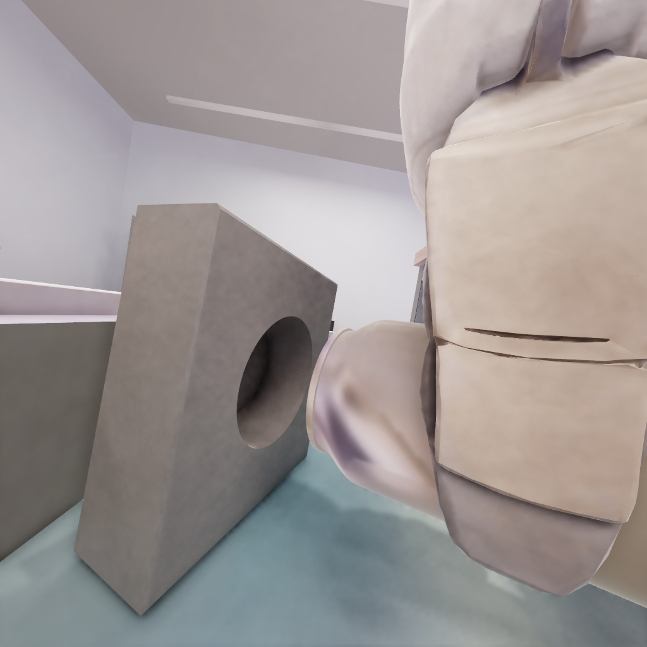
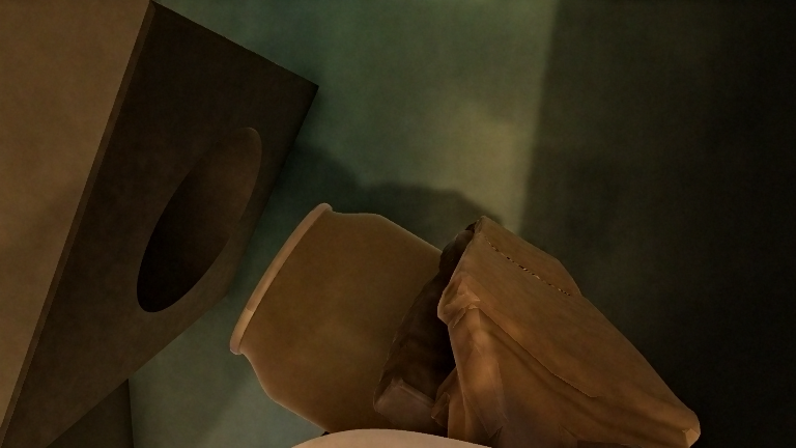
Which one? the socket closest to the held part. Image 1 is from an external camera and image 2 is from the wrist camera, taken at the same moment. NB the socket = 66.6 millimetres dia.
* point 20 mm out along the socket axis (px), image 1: (318, 390)
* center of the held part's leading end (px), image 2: (280, 273)
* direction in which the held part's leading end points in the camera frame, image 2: [-0.86, -0.51, -0.03]
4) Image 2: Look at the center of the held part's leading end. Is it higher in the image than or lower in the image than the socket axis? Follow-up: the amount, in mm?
lower, 5.5 mm
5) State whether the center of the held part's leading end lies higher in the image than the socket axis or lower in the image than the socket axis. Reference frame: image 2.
lower
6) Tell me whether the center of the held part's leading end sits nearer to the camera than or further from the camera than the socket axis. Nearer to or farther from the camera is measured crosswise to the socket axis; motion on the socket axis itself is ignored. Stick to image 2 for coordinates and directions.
nearer
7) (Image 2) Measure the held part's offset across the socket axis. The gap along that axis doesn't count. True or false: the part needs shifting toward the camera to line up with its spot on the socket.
False
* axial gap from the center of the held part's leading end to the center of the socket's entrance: 29.5 mm
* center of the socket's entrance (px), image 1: (283, 380)
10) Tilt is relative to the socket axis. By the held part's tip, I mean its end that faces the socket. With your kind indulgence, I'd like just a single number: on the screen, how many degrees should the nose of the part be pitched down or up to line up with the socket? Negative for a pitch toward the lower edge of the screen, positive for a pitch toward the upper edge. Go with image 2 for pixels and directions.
-4.0°
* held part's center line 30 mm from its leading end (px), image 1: (403, 403)
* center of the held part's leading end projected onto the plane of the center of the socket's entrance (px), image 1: (280, 371)
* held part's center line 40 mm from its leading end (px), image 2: (386, 335)
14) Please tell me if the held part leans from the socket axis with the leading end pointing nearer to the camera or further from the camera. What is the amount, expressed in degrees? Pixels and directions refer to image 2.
further, 0.6°
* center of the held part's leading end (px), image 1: (335, 386)
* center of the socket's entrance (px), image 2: (208, 219)
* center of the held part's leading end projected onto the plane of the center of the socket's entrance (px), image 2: (197, 232)
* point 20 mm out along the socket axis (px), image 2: (263, 246)
